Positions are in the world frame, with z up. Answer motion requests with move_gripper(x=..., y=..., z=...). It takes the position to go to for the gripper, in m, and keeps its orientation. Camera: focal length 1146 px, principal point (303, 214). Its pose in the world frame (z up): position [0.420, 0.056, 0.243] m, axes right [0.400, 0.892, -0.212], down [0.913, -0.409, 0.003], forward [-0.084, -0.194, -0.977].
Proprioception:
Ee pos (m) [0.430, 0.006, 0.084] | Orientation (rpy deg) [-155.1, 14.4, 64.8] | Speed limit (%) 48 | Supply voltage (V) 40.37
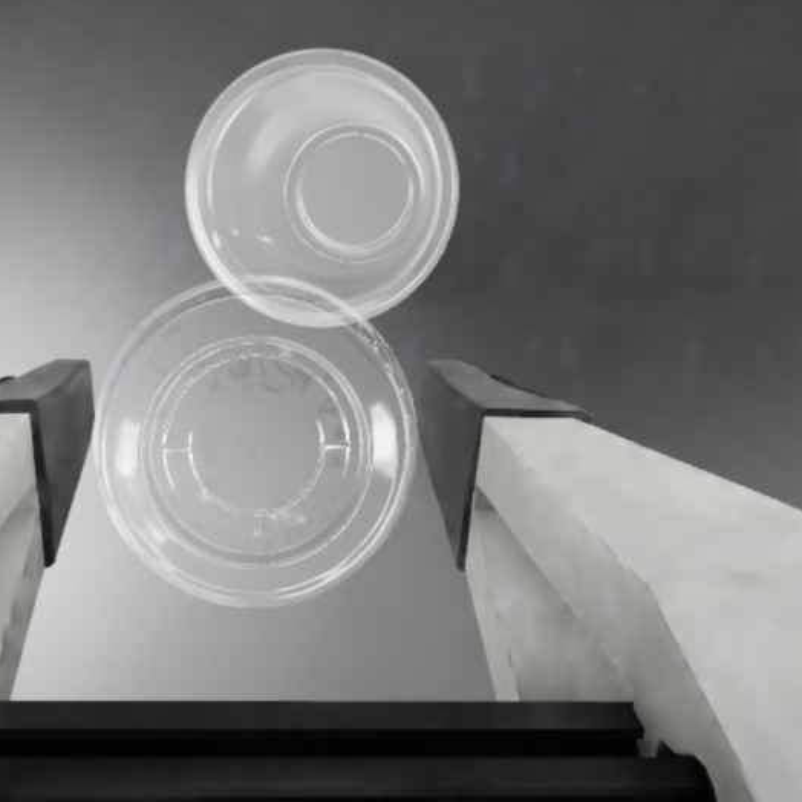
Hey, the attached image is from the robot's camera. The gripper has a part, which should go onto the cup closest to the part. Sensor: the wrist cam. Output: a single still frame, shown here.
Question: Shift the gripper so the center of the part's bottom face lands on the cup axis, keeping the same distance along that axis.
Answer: move_gripper(x=0.399, y=0.027, z=0.084)
